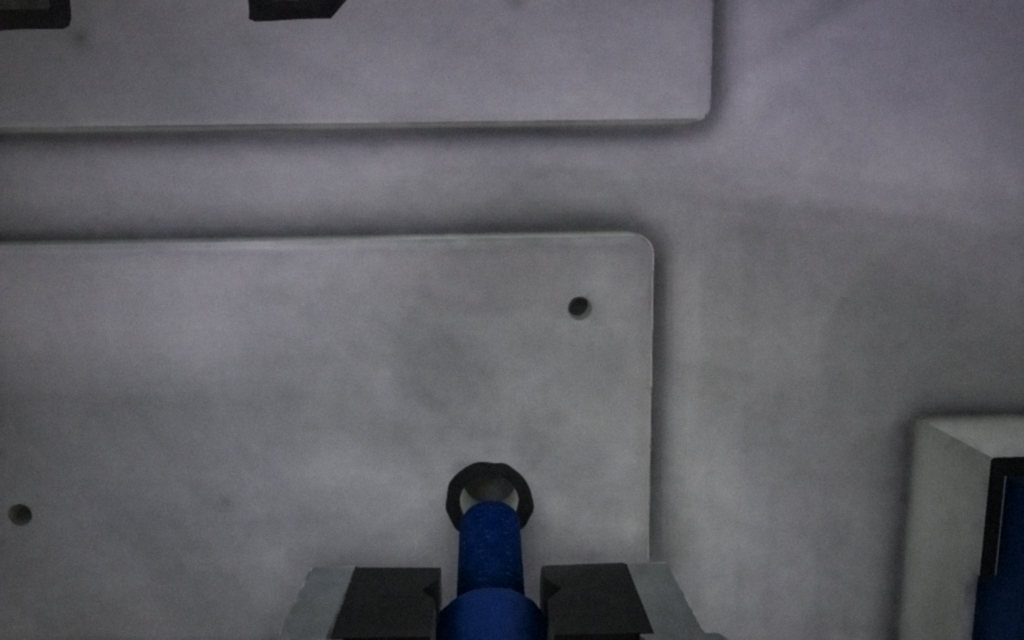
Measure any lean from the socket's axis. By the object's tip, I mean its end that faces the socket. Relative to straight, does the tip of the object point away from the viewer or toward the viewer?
toward
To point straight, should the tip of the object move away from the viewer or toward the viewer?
away
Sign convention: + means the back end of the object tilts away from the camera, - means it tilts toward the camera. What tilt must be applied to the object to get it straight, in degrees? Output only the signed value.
-11
